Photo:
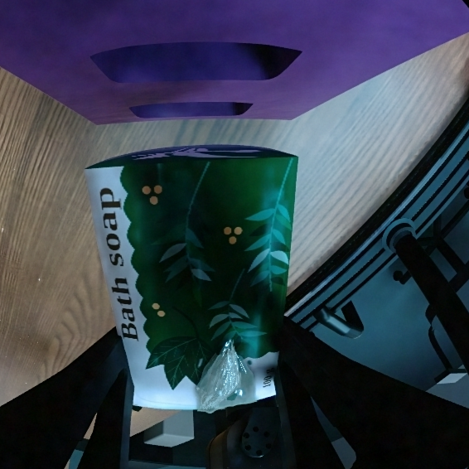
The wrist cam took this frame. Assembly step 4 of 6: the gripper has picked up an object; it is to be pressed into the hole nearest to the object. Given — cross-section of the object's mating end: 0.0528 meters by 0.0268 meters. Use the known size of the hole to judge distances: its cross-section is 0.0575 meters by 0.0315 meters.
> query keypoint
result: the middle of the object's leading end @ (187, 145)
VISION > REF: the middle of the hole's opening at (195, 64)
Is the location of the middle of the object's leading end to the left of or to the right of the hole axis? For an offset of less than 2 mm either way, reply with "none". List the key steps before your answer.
Leading end at (187, 145), hole at (195, 64)
Gap along the axis ≈ 25.8 mm
Pushed straight in, it lands at (184, 56)
Its miss has a component of 10.3 px to the left
Scale that way ≈ 3.49 px/mm
Offset = 10.3 / 3.49 = 3.0 mm
=> left
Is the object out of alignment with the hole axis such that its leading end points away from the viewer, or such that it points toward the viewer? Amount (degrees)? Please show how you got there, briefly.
Leading end at (187, 145)
50 mm back along its center line: (198, 308)
If it were straight, that would be at (193, 321)
The difference has a component of 11.3 px away from the viewer
At about 1.37 px/mm, that's 11.3 / 1.37 = 8.2 mm
Its back end leans asin(8.2 / 50) = 9° that way, so its leading end points toward the viewer
=> toward, 9 degrees
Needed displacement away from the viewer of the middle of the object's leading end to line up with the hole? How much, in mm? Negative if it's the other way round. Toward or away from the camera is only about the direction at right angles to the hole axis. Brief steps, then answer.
Leading end at (187, 145), hole at (195, 64)
Gap along the axis ≈ 25.8 mm
Pushed straight in, it lands at (184, 56)
Its miss has a component of 8.0 px toward the viewer
Scale that way ≈ 1.27 px/mm
Offset = 8.0 / 1.27 = 6.3 mm
=> 6.3
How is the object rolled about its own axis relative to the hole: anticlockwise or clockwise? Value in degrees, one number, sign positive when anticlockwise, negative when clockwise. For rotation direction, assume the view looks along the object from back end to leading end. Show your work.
Across its leading end, its midline runs from (111, 152) to (264, 142)
Matched to the hole, that would run from (110, 152) to (264, 142)
So it's rolled about 1° anticlockwise
=> 1
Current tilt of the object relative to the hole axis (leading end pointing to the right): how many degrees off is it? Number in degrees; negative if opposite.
-2
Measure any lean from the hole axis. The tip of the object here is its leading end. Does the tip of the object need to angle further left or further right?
Further right
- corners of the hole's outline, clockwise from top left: (85, 50), (306, 47), (273, 81), (111, 85)
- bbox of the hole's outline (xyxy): [85, 47, 306, 85]
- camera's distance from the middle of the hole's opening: 9.5 cm
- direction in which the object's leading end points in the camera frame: [-0.07, -0.95, -0.30]
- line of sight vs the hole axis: 68 degrees
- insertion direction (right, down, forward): [-0.03, -0.99, -0.14]
